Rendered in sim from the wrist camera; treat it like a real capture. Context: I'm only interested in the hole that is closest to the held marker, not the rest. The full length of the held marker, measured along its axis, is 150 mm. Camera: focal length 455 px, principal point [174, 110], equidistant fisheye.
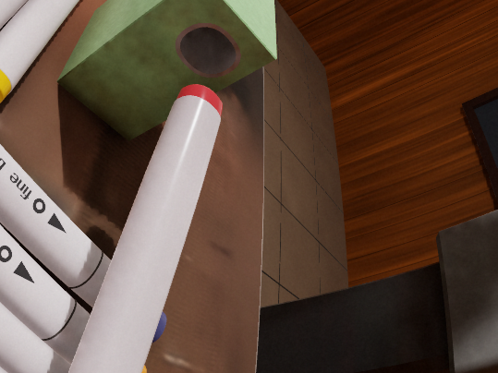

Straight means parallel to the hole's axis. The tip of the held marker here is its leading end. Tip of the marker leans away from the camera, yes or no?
No
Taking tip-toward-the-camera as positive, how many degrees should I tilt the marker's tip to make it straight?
-10 degrees
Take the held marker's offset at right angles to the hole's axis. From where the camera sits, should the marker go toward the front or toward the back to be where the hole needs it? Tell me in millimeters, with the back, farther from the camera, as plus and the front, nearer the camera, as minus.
-5 mm
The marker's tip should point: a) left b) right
a
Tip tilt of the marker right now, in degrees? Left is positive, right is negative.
-7°
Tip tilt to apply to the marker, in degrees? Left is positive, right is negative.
+7°
